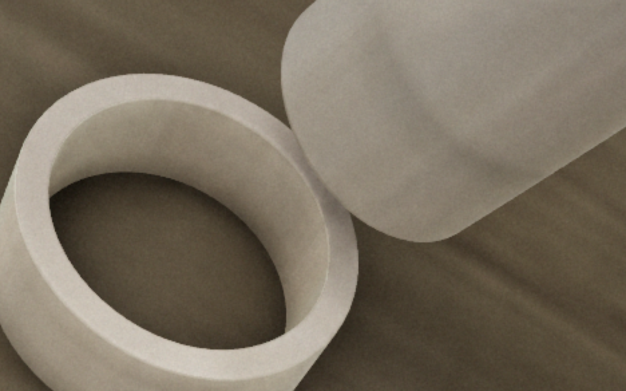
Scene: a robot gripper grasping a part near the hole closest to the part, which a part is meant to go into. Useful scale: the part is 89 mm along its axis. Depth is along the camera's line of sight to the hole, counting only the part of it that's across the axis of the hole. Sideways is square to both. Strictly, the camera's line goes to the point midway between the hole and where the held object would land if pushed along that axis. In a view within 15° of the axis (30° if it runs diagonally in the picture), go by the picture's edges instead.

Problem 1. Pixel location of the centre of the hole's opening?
(193, 219)

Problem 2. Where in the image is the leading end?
(383, 121)

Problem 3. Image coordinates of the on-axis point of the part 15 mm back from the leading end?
(475, 54)

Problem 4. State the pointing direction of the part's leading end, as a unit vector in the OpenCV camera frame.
[-0.60, 0.32, 0.74]

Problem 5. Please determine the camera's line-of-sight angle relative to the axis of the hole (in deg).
40

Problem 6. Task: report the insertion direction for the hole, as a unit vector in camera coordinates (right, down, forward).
[-0.37, 0.46, 0.81]

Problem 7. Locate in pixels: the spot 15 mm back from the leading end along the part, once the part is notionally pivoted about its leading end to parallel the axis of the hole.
(444, 30)

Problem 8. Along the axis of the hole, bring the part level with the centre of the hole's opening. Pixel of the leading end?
(337, 190)

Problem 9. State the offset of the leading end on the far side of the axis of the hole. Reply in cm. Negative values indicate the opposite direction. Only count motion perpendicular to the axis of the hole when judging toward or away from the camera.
1.5

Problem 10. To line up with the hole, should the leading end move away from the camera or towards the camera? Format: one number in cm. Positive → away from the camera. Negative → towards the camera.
-1.5

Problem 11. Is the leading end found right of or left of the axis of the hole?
right

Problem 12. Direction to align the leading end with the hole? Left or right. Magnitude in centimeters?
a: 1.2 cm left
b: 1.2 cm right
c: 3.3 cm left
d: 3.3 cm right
a

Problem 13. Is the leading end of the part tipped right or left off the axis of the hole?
left

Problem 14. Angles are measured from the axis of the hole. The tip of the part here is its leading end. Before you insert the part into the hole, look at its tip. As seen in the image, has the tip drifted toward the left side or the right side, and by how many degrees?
The left side, 16 degrees
